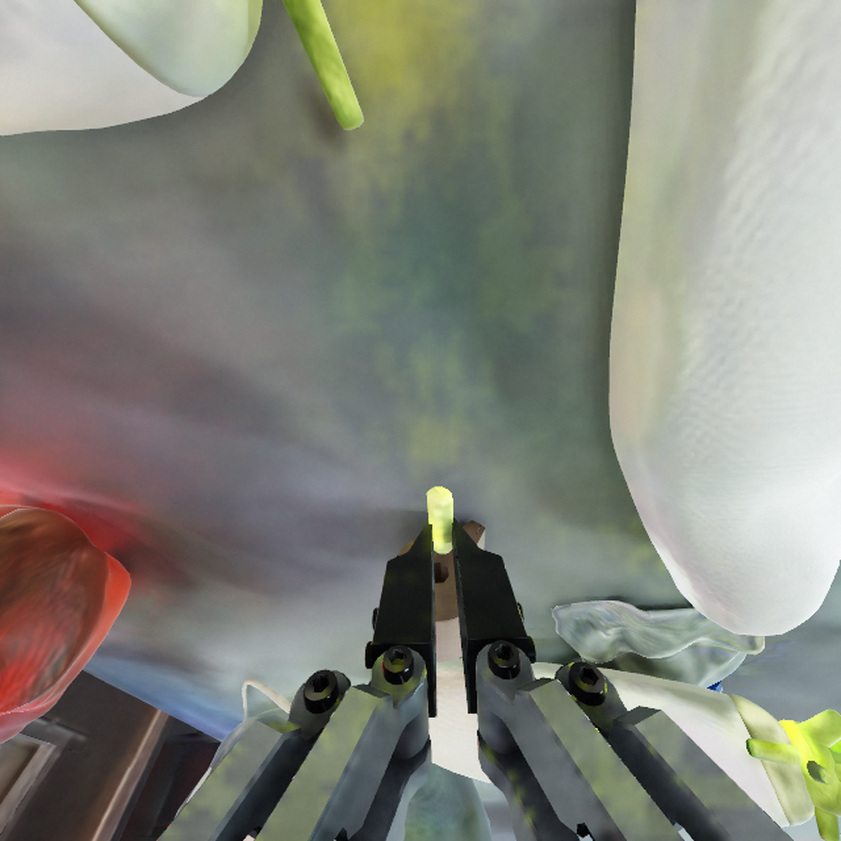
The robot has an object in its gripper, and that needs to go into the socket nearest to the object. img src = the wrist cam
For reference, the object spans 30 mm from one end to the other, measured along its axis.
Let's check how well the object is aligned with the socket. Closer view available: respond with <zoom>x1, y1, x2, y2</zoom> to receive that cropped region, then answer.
<zoom>380, 470, 550, 640</zoom>
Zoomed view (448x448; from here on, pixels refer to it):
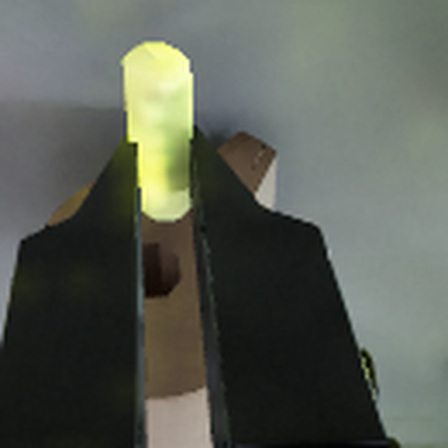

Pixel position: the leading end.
(164, 202)

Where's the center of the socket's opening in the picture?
(151, 270)

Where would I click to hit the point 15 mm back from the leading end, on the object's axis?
(161, 134)

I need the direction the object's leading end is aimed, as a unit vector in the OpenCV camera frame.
[0.07, 0.82, 0.57]

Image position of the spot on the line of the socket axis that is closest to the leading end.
(145, 170)

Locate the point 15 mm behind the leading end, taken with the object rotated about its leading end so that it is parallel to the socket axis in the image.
(162, 135)

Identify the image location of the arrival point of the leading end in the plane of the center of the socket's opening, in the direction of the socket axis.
(169, 301)

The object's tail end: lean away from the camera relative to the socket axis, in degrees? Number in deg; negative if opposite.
+1

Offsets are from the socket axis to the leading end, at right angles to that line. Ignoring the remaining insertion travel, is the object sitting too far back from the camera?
No.

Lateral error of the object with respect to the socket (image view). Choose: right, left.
Right

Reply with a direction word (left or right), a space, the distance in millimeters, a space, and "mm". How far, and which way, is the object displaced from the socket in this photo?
right 2.7 mm
